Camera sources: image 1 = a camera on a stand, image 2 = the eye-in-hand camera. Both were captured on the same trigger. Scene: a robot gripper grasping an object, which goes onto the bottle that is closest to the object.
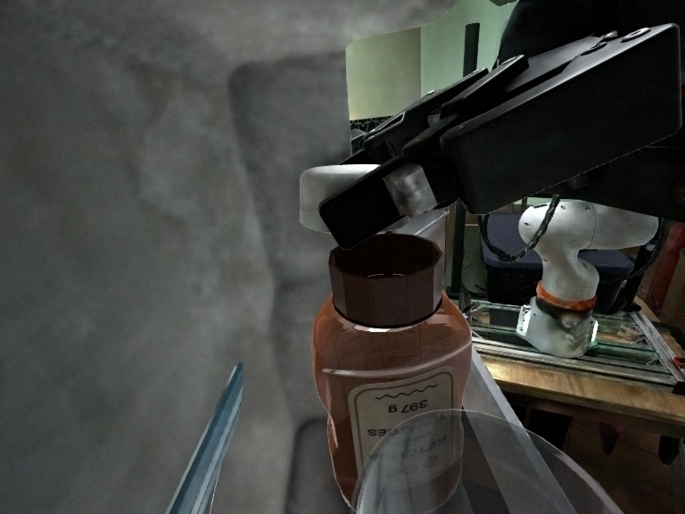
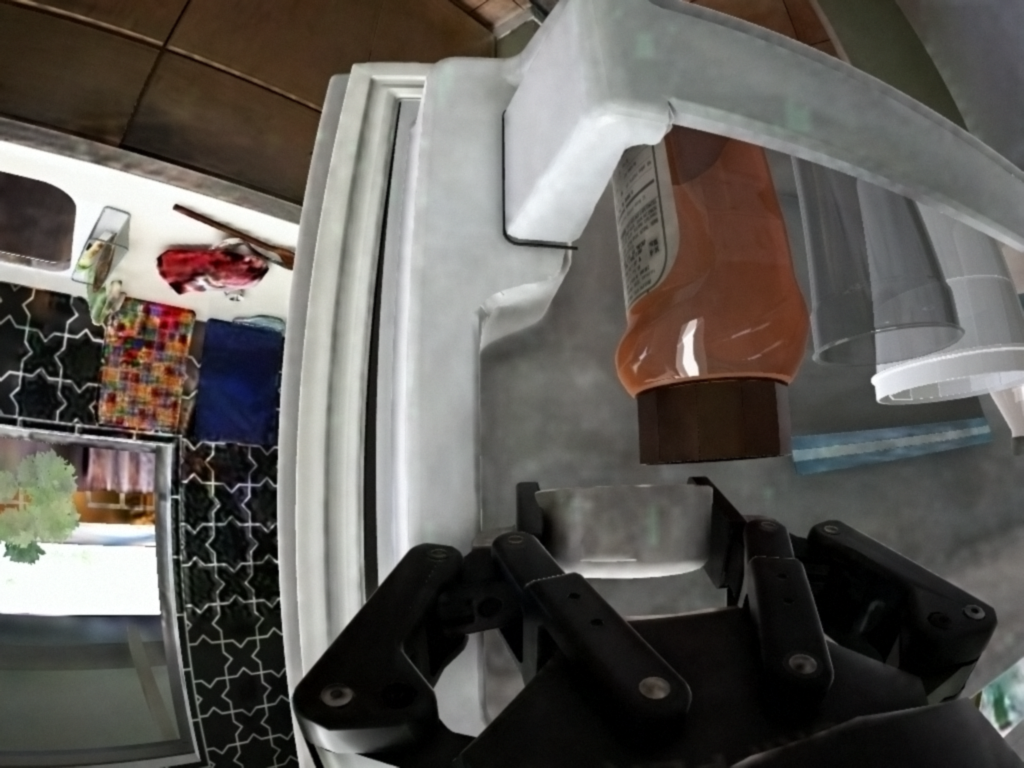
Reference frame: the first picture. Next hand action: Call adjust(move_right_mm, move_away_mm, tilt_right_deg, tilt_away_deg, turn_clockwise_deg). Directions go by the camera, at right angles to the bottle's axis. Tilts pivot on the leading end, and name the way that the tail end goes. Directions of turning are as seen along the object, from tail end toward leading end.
adjust(11.8, -26.1, -5, -3, 0)
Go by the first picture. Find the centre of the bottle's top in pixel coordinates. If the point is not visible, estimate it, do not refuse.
(383, 251)
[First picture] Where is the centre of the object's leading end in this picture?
(354, 218)
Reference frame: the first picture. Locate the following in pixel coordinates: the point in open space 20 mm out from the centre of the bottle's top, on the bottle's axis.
(380, 205)
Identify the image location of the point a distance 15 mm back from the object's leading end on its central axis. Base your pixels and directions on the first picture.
(354, 188)
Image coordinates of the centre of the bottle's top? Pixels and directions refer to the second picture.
(715, 461)
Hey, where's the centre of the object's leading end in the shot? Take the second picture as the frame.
(623, 491)
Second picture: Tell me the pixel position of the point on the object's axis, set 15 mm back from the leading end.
(624, 540)
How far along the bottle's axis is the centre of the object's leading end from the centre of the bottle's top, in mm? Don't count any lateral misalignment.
7.8 mm
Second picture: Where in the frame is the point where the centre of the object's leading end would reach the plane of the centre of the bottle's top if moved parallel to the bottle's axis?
(623, 465)
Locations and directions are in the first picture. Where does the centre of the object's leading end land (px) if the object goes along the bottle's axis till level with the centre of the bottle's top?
(356, 233)
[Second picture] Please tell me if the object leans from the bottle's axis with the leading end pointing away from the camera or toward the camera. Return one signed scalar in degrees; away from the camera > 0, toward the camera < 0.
6
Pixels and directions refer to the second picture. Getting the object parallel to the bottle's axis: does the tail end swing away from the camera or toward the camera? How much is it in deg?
6° away
